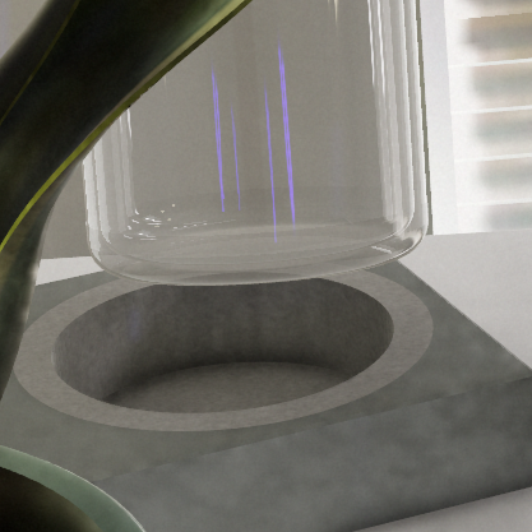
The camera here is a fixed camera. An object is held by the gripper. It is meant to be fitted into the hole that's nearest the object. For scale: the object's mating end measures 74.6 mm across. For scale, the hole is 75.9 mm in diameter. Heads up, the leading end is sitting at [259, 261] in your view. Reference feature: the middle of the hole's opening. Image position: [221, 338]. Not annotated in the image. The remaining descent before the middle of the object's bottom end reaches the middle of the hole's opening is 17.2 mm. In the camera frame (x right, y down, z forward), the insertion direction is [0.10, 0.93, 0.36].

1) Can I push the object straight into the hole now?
Not yet. Swing the object's rear end 14 degrees to the near side, pivoting on its leading end. Move the object 9.8 mm left and 0.7 mm to the near side. Then slide it straight in.
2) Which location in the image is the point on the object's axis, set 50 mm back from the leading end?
[243, 34]
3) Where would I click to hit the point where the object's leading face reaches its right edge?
[416, 250]
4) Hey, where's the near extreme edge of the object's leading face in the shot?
[264, 286]
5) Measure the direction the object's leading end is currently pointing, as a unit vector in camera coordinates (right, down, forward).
[0.07, 0.99, 0.14]
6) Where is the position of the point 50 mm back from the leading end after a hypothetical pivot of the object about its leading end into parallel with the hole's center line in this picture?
[240, 44]
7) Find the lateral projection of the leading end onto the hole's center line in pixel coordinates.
[215, 267]
